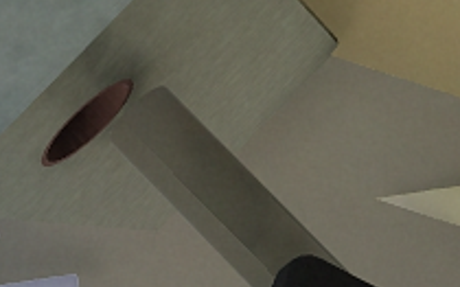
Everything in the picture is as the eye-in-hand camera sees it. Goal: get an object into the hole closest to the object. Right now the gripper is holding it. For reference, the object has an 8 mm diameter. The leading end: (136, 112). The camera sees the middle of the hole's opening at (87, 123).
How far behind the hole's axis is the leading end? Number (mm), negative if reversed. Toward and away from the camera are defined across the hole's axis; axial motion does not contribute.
2.5
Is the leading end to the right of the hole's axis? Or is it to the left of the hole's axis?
right
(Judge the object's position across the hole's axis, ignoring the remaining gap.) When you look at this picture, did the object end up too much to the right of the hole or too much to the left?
right
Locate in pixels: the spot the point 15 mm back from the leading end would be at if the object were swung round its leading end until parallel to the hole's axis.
(237, 217)
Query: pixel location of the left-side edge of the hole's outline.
(48, 160)
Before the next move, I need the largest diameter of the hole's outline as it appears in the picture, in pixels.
109 px
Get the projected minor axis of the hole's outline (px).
28 px
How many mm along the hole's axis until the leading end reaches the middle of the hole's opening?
2.0 mm
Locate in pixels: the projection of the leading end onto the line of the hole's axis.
(100, 137)
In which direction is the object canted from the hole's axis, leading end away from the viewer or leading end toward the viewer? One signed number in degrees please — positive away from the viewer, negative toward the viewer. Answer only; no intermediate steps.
-2
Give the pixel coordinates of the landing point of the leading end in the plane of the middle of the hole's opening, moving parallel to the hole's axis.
(123, 98)
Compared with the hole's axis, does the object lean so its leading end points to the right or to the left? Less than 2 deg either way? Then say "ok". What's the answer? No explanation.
ok
